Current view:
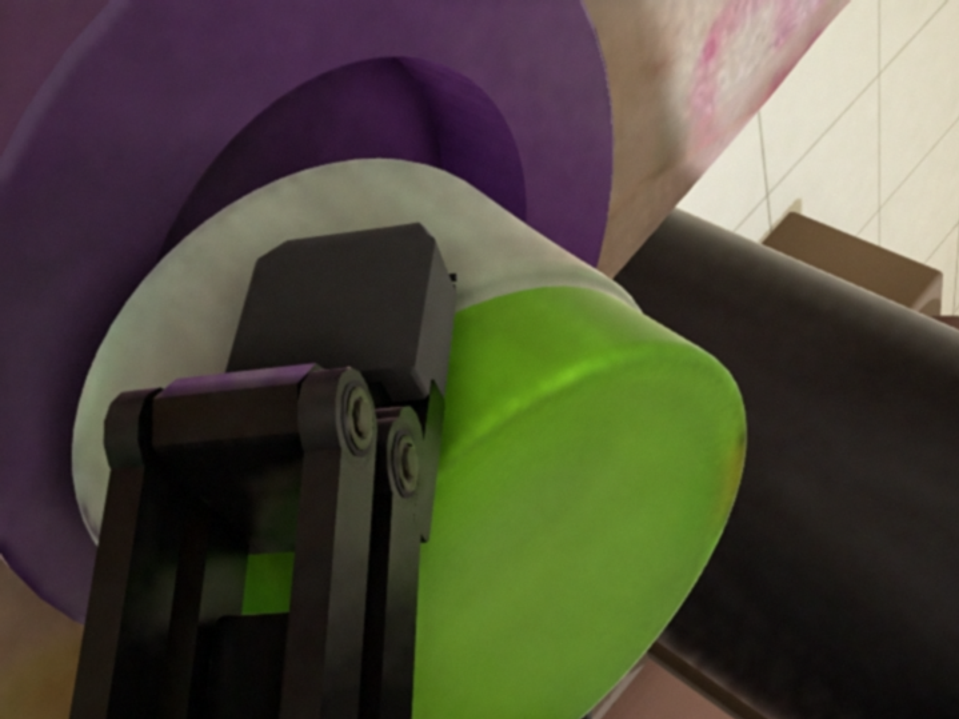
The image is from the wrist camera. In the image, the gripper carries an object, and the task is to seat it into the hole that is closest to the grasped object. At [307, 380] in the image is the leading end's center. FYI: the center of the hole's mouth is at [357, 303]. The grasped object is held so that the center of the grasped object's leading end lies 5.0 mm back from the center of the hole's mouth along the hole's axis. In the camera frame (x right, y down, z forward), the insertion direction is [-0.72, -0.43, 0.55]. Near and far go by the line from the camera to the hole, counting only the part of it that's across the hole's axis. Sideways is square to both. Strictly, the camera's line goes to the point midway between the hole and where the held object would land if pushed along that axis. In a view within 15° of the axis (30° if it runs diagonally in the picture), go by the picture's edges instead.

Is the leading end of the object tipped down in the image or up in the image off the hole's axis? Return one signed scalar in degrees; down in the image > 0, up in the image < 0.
-8

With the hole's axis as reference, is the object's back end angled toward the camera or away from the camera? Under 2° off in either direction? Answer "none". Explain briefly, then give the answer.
If it were straight, the object would be seen about 48° from end-on
It's seen about 47° from end-on
Its back end leans 48 - 47 = 1° toward the camera, so its leading end points away from the camera
So: none

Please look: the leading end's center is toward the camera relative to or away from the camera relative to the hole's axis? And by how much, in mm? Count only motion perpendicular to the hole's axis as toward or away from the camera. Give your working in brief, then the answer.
Leading end at [307, 380], hole at [357, 303]
Gap along the axis ≈ 5.0 mm
Pushed straight in, it lands at [284, 364]
Its miss has a component of 27.3 px toward the camera
Scale that way ≈ 5.0 px/mm
Offset = 27.3 / 5.0 = 5.5 mm
So: Toward, 5.5 mm

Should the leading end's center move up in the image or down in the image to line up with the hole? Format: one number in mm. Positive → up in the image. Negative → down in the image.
12.5

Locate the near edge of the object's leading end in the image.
[130, 277]

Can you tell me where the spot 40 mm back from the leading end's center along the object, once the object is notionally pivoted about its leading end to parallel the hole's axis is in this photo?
[524, 529]
